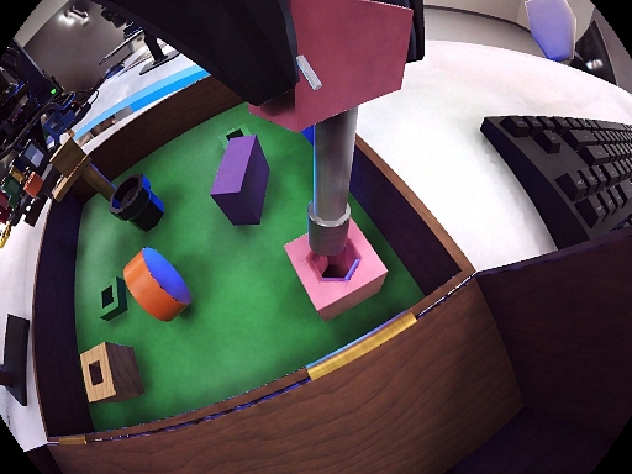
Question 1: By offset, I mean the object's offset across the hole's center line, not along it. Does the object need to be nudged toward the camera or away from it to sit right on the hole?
Toward it
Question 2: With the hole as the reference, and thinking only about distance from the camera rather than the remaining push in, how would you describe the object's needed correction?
Closer to the camera
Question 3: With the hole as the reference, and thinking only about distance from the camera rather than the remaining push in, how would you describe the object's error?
Further from the camera than the target
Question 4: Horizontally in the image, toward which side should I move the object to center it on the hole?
The right.
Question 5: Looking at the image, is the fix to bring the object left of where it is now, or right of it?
The fix is to bring it right.
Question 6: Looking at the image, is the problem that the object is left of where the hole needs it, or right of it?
It's left of it.
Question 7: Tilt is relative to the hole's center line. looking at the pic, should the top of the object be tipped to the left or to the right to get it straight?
left
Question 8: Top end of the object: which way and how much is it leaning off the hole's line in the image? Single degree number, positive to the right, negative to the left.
8°
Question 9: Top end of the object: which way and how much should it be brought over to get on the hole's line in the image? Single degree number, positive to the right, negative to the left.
-8°
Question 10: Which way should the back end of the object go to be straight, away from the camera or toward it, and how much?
Toward the camera, 9 degrees.
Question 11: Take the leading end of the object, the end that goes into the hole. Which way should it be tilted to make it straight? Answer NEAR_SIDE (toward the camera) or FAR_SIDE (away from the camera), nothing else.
FAR_SIDE
